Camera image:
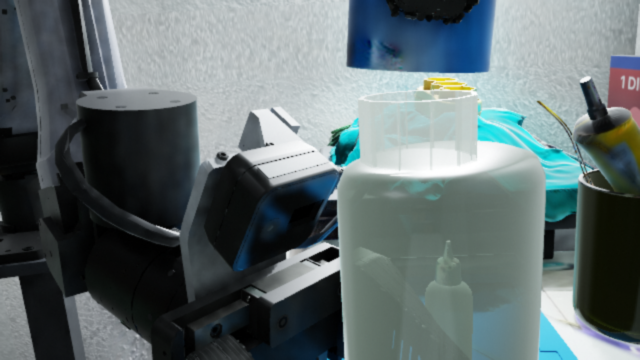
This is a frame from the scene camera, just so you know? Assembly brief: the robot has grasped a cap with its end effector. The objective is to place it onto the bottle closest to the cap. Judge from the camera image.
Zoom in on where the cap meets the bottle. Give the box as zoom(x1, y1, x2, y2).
zoom(350, 10, 550, 210)
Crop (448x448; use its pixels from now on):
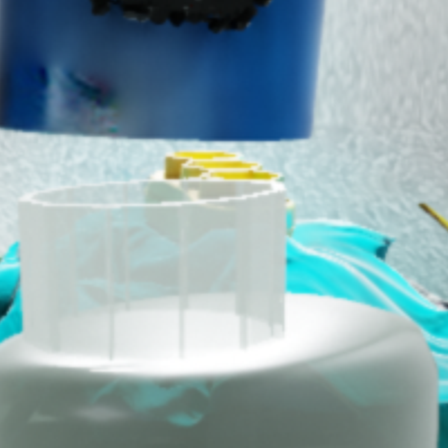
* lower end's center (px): (148, 130)
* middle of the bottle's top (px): (149, 191)
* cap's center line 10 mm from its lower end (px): (154, 45)
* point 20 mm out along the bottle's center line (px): (147, 21)
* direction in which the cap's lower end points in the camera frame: [-0.03, 0.97, 0.25]
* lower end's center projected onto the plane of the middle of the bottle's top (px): (149, 191)
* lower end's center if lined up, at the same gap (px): (149, 130)

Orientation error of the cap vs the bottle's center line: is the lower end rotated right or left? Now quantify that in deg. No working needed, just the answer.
5° left

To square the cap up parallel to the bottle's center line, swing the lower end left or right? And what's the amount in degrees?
5° right

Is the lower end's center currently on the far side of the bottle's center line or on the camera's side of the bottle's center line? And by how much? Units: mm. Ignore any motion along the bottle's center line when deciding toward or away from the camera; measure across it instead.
Unclear from this view: somewhere between 9 mm to the camera's side and 3 mm to the far side. A closer look or another angle would help.
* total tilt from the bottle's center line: 5°
